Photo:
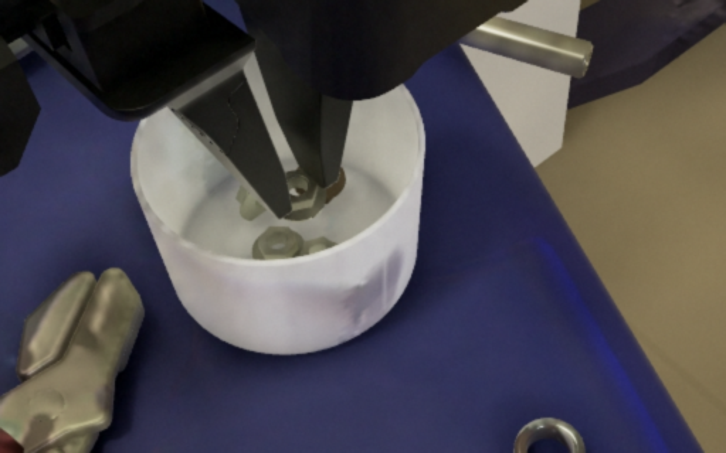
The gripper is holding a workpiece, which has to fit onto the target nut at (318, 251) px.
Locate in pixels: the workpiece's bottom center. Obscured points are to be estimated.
[297, 196]
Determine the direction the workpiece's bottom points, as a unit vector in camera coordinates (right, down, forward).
[-0.04, 0.47, 0.88]
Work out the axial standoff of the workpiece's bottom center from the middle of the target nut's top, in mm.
18.6
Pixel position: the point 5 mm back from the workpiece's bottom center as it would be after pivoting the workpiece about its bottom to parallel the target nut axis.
[295, 184]
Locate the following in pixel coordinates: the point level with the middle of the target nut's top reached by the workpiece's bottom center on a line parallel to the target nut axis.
[303, 240]
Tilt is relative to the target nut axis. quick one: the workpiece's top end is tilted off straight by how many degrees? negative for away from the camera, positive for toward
+8°
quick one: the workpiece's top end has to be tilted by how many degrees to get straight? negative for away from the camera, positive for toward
-8°
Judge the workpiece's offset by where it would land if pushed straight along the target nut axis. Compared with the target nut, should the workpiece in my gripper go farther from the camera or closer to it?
It should go closer to the camera.
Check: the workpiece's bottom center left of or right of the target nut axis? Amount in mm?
3.2 mm left
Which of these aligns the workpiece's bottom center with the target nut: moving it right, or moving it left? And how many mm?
3.2 mm right
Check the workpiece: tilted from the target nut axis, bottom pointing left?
yes
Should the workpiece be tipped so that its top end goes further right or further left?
left
